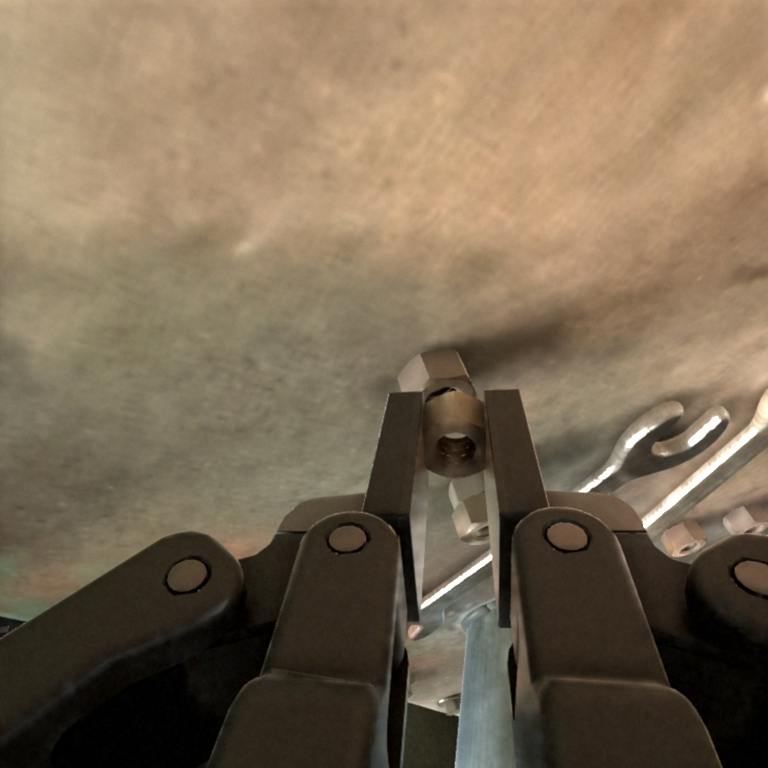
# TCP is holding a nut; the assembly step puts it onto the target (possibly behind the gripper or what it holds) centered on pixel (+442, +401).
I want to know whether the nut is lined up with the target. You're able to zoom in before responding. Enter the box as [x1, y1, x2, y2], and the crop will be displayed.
[370, 320, 550, 500]
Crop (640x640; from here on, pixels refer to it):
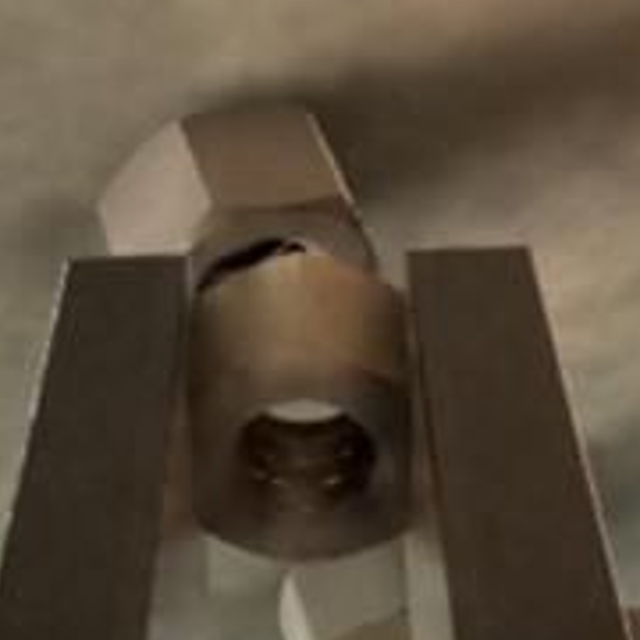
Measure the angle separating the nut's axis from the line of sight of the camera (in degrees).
39.2
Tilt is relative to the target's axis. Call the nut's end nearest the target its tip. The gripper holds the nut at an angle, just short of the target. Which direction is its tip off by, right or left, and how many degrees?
Right, 13.5 degrees
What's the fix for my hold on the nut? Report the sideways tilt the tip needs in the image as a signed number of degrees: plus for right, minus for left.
-13.5°
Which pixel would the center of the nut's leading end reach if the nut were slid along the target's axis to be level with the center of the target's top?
[259, 253]
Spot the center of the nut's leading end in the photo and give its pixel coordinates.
[302, 361]
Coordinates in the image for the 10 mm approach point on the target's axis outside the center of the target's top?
[311, 420]
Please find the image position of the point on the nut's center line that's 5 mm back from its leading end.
[303, 419]
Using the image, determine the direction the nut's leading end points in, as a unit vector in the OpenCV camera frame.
[0.10, -0.58, 0.81]
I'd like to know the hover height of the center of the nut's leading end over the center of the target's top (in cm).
0.8
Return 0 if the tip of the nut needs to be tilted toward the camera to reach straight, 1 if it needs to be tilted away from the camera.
0
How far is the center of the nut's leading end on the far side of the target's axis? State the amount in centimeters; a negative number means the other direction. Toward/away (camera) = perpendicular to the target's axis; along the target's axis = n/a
-0.3
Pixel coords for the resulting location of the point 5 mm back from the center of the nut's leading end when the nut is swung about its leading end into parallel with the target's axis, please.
[331, 431]
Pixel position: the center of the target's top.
[259, 289]
